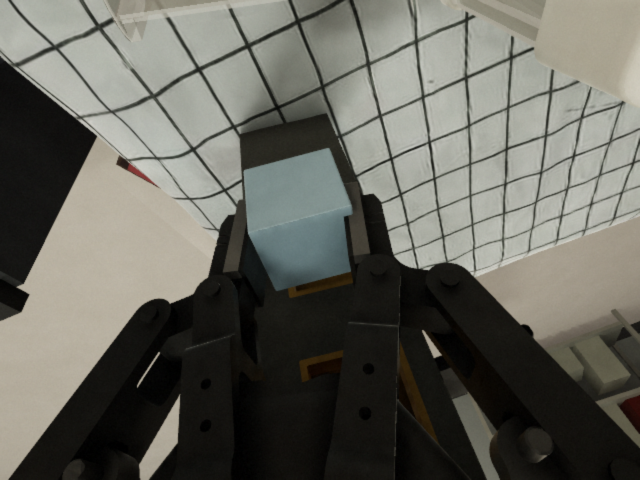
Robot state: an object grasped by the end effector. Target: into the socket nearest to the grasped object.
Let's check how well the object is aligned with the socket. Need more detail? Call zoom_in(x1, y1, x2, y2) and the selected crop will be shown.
zoom_in(150, 120, 500, 470)
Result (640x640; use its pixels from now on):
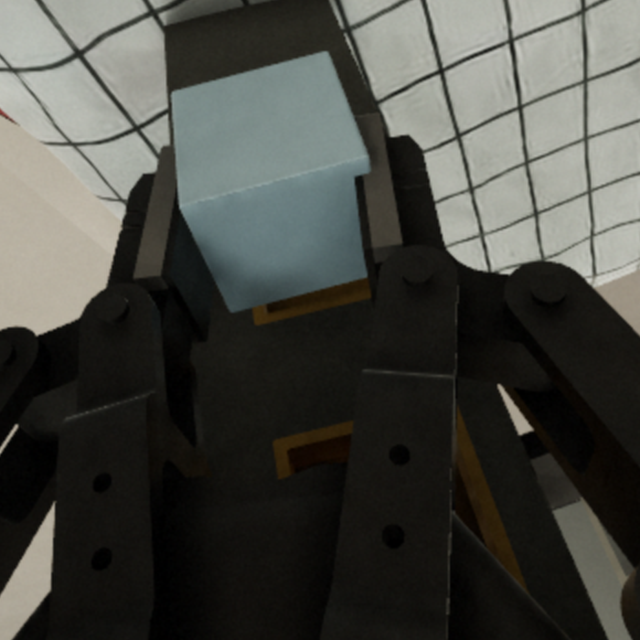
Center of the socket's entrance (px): (318, 246)
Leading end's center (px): (294, 234)
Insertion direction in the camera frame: [0.14, 0.67, 0.73]
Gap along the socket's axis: 2.91 cm
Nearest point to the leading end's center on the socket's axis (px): (303, 173)
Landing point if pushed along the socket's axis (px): (311, 304)
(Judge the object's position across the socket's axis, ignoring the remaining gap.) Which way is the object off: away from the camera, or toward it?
toward
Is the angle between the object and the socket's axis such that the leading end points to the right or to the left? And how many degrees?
Right, 2 deg
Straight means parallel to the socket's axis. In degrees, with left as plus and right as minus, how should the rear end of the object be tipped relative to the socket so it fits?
-2°
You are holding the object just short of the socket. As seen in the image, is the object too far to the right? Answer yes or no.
No
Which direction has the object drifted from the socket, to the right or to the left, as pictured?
It has drifted to the left.
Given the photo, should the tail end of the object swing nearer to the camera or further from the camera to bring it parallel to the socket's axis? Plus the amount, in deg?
Further, 1 deg
